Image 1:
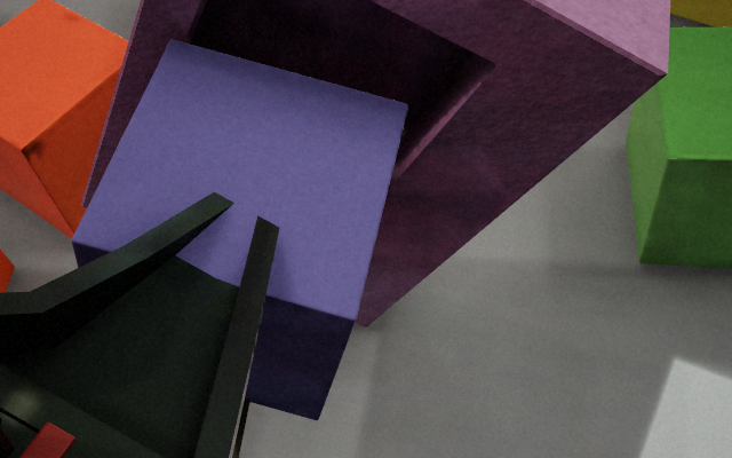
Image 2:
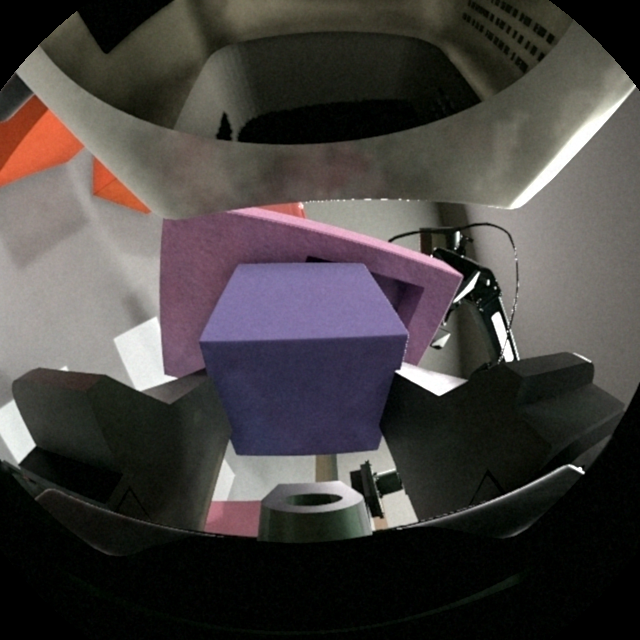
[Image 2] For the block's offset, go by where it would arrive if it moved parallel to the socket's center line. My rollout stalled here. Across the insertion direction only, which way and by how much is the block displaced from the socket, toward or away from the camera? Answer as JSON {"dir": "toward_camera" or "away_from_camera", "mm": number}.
{"dir": "toward_camera", "mm": 11}
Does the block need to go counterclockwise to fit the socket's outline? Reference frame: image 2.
No
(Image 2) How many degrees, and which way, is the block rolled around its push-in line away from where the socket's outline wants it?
14° counterclockwise.
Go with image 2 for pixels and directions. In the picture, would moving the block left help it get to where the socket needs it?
No
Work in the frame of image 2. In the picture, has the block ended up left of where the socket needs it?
Yes
